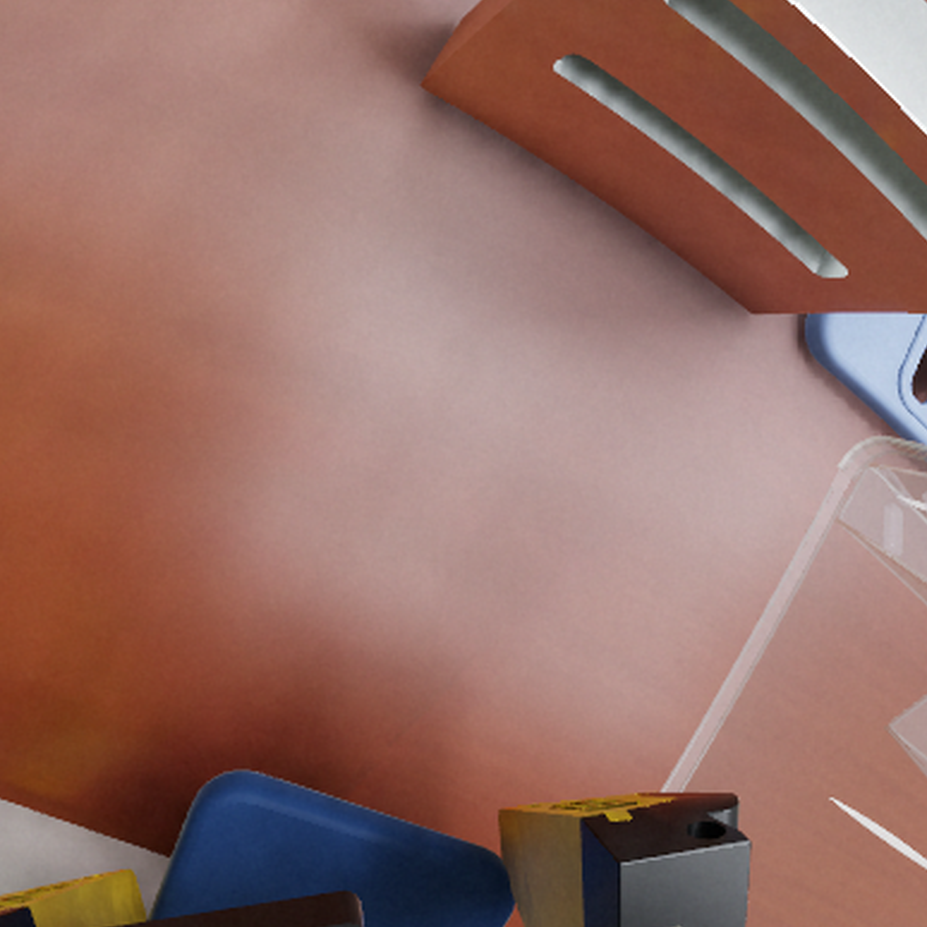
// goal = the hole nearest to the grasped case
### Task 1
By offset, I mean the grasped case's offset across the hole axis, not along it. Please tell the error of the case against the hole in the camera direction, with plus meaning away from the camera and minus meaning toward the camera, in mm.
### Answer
+2.2 mm

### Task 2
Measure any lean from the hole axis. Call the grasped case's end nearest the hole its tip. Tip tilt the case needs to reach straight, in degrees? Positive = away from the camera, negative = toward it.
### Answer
+10°

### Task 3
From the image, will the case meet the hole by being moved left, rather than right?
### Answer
Yes

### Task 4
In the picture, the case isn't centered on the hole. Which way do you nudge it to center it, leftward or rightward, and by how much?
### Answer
Leftward, 2.0 mm
